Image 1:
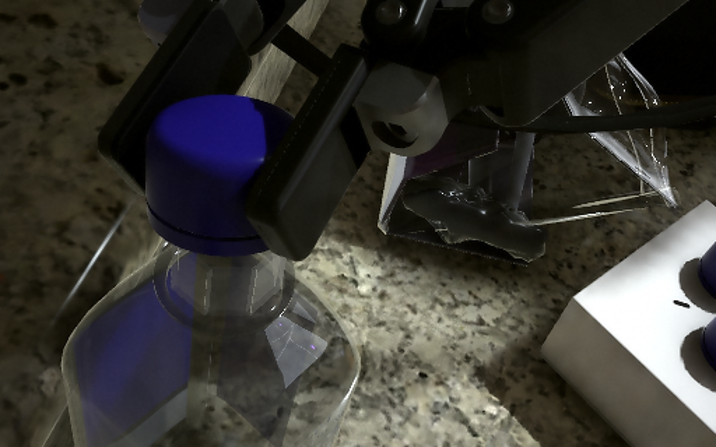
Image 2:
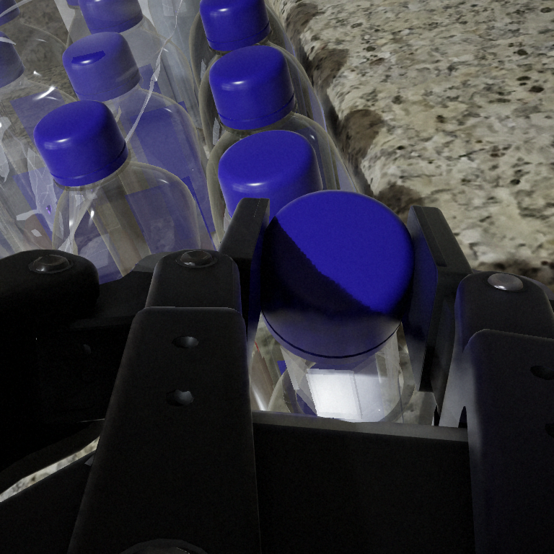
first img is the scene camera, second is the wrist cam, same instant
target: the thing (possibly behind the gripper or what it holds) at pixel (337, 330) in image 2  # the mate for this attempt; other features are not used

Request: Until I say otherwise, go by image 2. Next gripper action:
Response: Tilt the held cap's top 10° to the left and 16° away from the viewer, pivoting on its leading end. Shift the held cap 2.8 mm toward the viewer. Then guide it straight on.
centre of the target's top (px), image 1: (231,225)
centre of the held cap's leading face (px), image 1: (226,211)
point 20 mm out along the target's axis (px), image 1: (238,160)
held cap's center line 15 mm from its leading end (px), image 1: (228,145)
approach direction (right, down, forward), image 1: [-0.18, 0.62, 0.77]
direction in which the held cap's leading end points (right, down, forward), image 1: [-0.11, 0.83, 0.54]
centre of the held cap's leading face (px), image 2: (331,298)
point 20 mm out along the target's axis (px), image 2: (322,264)
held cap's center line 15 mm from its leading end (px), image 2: (336,259)
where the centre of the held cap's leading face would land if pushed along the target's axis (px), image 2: (336,320)
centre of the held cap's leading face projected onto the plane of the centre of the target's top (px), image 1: (223,234)
